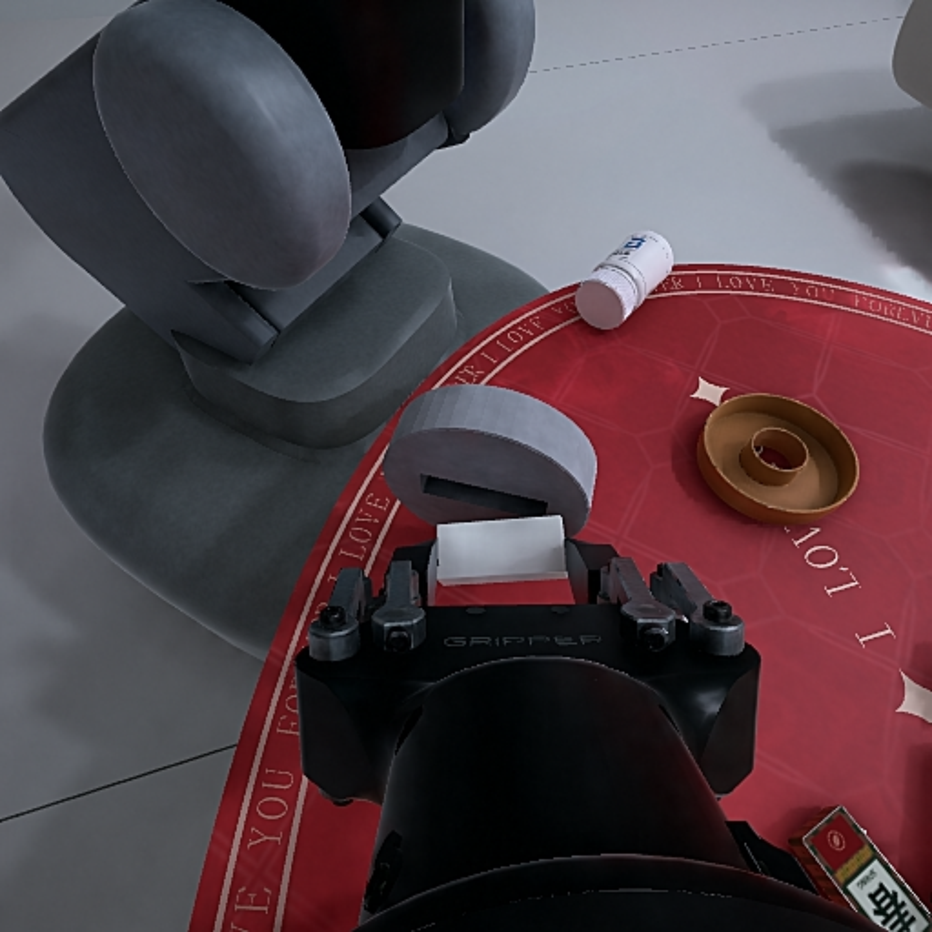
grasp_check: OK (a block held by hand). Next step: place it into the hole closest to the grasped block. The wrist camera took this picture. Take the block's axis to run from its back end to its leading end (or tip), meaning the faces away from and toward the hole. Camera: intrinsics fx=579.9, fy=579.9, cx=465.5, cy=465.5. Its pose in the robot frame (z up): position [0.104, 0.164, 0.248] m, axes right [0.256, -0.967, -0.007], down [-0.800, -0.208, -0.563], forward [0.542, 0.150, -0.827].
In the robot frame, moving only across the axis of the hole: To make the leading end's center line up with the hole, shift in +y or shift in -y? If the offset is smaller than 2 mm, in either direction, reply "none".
+y
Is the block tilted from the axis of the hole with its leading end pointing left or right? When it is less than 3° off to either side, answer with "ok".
left
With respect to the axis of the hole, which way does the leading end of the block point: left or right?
left
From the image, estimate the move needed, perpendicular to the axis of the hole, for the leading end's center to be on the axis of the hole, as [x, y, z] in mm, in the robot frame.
[0.0, 9.7, 0.6]
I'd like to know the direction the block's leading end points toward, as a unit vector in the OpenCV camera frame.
[-0.01, -0.91, 0.42]
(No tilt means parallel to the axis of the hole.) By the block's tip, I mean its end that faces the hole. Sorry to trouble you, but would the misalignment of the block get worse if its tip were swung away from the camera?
No
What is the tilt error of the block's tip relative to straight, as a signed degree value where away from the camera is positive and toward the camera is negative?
-8°
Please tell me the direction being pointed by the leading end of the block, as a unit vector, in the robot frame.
[0.95, 0.26, 0.16]
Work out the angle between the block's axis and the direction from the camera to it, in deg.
71
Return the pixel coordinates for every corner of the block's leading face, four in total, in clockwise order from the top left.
(436, 524), (561, 514), (562, 523), (442, 532)
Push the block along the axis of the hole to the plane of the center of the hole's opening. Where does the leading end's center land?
(505, 503)
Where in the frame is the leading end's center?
(499, 524)
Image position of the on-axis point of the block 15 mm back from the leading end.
(501, 560)
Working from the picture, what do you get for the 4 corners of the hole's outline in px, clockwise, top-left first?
(419, 473), (548, 502), (544, 520), (421, 492)
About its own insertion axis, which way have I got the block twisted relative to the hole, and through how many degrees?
Counterclockwise, through 10 degrees.
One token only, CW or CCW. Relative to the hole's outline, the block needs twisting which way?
CW
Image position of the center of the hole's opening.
(482, 497)
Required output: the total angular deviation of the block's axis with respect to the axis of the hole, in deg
18
